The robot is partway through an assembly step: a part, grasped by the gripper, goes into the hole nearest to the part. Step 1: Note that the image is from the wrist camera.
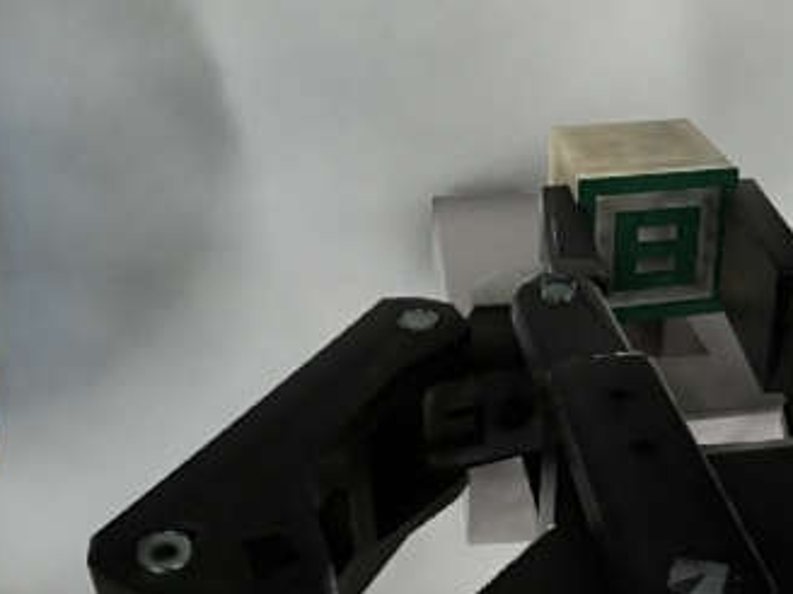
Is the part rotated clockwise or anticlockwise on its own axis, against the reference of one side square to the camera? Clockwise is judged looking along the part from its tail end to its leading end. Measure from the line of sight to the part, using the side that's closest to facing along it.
Anticlockwise
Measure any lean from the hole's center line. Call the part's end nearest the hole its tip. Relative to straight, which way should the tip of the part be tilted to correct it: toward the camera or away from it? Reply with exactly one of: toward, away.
toward
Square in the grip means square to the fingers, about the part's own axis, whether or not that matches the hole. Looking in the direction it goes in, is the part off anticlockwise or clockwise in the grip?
anticlockwise
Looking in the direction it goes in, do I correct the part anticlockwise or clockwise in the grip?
clockwise
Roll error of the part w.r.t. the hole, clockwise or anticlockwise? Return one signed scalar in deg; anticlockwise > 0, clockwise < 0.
1
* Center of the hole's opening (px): (614, 323)
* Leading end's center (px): (632, 283)
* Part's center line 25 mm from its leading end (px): (638, 161)
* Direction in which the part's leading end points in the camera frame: [0.02, 0.95, 0.30]
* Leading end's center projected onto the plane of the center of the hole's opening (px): (629, 323)
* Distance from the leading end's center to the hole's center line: 3.0 mm
